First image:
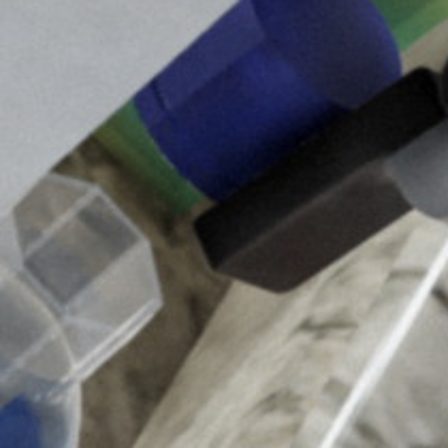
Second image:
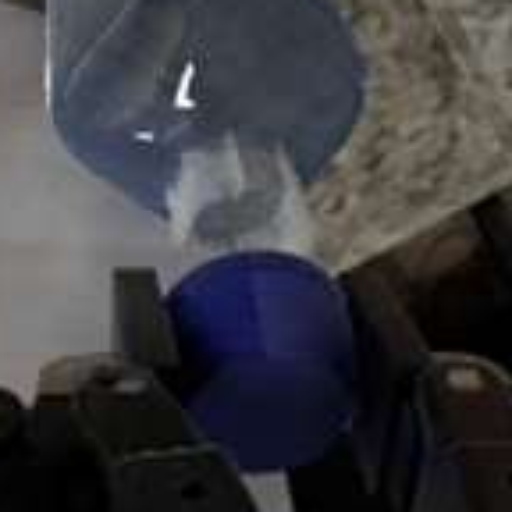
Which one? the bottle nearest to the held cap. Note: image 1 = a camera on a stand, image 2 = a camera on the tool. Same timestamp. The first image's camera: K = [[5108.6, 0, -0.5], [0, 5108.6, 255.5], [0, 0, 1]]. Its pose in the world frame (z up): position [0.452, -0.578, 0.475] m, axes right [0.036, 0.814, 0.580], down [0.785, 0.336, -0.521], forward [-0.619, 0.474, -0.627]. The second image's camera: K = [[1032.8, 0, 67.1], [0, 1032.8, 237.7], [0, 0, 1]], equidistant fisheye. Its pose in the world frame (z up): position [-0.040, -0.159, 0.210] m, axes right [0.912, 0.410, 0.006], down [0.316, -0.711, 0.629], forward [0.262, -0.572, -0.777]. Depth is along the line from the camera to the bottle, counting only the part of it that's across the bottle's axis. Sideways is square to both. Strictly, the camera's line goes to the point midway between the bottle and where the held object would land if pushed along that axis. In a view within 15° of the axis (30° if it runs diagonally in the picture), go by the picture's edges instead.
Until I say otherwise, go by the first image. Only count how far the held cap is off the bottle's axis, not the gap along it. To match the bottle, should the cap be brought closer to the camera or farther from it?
Closer
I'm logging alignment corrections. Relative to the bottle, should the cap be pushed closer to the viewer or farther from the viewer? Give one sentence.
It should be pushed closer to the viewer.
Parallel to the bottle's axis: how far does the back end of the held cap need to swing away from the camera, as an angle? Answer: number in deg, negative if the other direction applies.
-2
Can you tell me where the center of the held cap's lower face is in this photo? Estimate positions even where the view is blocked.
[217, 122]
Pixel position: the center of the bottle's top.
[83, 253]
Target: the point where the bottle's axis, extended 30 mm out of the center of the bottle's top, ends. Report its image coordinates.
[223, 130]
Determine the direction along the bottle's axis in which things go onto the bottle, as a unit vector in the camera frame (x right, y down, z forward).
[-0.58, 0.52, 0.63]
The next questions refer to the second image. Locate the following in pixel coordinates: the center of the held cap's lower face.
[250, 323]
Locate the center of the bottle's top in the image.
[246, 239]
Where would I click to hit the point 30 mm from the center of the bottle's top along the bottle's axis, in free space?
[270, 355]
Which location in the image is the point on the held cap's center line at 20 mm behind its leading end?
[266, 412]
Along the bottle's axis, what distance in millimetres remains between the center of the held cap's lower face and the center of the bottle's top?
26.5 mm
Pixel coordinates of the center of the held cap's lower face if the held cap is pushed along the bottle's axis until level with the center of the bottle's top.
[229, 222]
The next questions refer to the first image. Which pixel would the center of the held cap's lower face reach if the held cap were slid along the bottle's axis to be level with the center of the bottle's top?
[95, 230]
